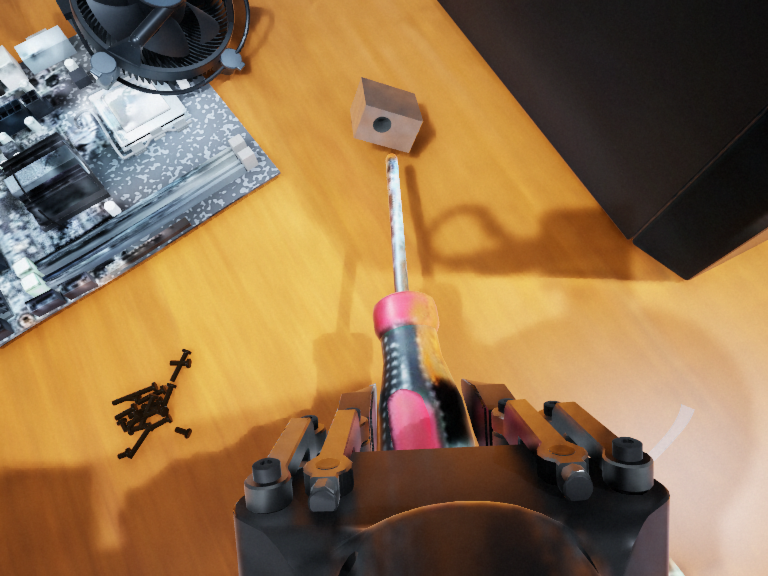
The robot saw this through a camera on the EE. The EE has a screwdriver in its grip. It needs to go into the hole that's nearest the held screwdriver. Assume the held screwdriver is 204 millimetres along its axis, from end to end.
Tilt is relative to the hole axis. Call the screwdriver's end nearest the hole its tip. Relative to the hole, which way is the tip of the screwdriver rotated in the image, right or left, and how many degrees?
Right, 3 degrees

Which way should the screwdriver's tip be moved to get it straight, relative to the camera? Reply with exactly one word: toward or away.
away

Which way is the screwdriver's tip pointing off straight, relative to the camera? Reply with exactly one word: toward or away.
toward

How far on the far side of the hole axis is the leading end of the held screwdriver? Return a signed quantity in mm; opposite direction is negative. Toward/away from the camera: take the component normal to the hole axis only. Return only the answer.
9.5

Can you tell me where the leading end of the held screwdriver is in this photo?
[391, 156]

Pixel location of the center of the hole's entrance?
[382, 124]

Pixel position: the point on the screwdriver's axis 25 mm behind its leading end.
[396, 190]

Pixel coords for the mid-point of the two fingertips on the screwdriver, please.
[418, 387]

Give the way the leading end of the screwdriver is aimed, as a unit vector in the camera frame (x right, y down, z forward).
[-0.10, -0.85, 0.52]

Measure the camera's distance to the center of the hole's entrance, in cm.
32.1 cm

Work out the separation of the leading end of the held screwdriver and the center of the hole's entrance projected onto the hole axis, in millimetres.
18.6

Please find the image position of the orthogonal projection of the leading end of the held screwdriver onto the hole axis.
[385, 142]

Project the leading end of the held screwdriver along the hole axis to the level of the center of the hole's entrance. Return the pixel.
[387, 138]
